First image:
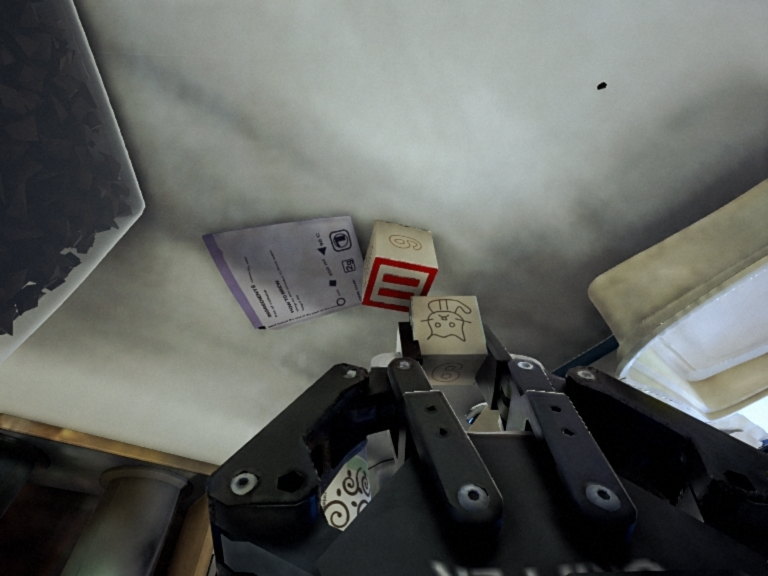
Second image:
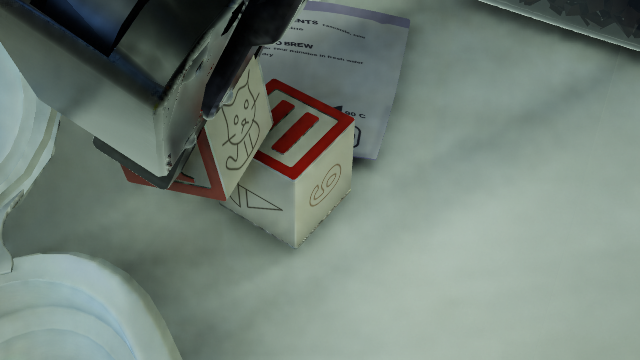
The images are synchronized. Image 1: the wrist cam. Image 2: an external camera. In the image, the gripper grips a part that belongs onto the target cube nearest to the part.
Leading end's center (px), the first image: (439, 314)
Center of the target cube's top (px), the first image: (398, 288)
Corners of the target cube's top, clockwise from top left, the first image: (375, 256), (439, 269), (418, 315), (360, 305)
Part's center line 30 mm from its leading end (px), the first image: (446, 371)
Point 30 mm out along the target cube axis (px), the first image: (402, 337)
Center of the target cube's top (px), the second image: (283, 125)
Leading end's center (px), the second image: (202, 152)
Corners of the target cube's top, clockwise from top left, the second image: (208, 132), (273, 76), (356, 117), (294, 180)
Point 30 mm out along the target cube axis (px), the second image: (281, 40)
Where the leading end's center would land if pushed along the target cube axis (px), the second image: (203, 159)
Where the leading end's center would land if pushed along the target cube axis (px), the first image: (438, 310)
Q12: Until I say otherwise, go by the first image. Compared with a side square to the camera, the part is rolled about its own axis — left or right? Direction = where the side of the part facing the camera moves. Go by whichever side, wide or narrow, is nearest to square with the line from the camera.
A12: Right
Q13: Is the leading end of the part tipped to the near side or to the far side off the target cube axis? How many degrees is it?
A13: Near side, 9 degrees
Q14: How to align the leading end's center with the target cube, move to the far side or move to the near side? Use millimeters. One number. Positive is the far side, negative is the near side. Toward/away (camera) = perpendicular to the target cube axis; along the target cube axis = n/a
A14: -18.0
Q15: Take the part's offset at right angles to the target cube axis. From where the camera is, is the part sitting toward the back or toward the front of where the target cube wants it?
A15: back
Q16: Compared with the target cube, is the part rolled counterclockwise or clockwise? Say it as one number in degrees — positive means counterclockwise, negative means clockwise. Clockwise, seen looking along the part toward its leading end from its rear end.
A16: 15
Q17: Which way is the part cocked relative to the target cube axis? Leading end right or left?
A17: Right
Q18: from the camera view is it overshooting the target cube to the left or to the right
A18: to the right
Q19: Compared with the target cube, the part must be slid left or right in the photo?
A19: Left
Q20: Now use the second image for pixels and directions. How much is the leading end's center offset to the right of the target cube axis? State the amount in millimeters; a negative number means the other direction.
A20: -22.6
